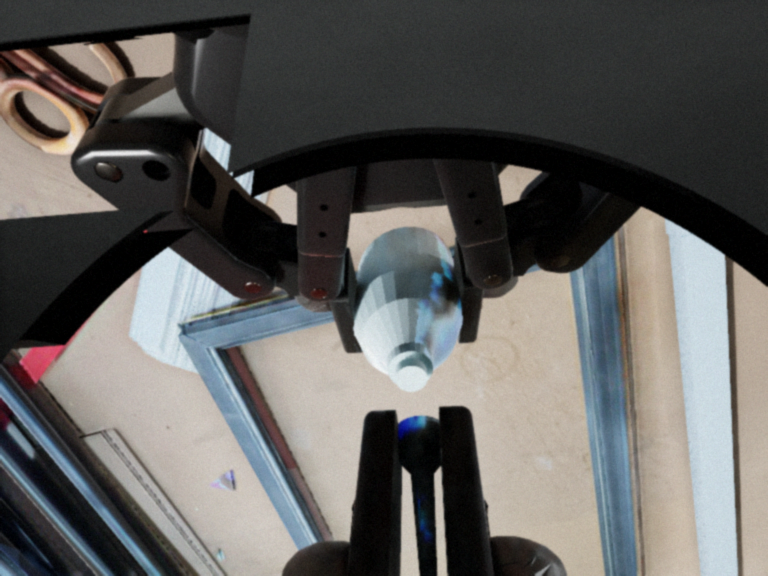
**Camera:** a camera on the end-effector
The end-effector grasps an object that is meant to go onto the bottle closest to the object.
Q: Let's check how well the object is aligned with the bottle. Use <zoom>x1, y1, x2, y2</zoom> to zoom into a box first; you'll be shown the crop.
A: <zoom>290, 266, 600, 576</zoom>
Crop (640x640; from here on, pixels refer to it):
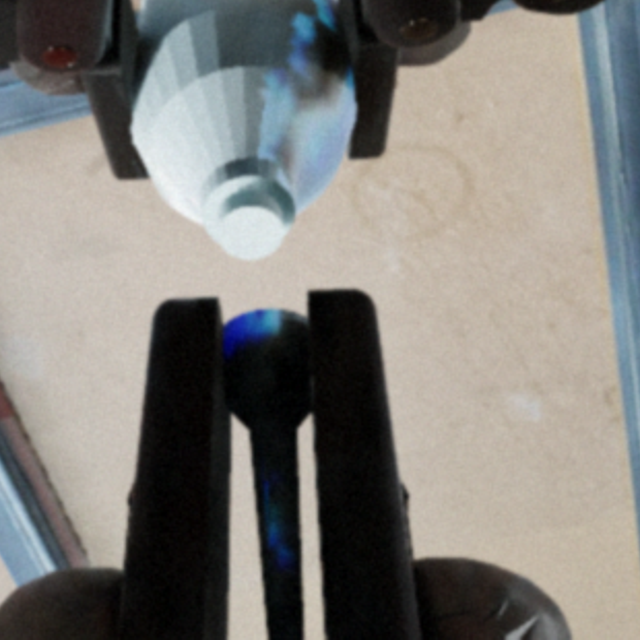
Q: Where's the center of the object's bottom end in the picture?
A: (268, 348)
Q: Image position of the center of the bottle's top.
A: (250, 233)
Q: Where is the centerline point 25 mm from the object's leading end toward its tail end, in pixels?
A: (284, 579)
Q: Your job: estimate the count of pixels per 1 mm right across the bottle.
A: 7.4
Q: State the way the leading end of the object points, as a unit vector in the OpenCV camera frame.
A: [0.01, -0.56, 0.83]
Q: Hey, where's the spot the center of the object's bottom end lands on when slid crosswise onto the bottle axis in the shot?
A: (260, 375)
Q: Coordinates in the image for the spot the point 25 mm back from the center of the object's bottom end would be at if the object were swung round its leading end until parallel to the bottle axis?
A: (285, 556)
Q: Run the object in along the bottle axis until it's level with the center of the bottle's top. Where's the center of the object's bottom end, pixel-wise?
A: (256, 210)
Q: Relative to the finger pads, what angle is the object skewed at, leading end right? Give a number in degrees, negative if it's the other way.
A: -3
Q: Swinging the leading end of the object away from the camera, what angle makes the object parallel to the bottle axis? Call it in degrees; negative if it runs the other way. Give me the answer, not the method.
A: 8
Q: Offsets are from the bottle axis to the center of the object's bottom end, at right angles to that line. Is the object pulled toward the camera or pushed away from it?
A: pulled
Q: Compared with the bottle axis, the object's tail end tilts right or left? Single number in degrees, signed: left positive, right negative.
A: 1
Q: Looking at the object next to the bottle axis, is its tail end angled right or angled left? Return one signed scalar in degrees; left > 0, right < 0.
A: 1
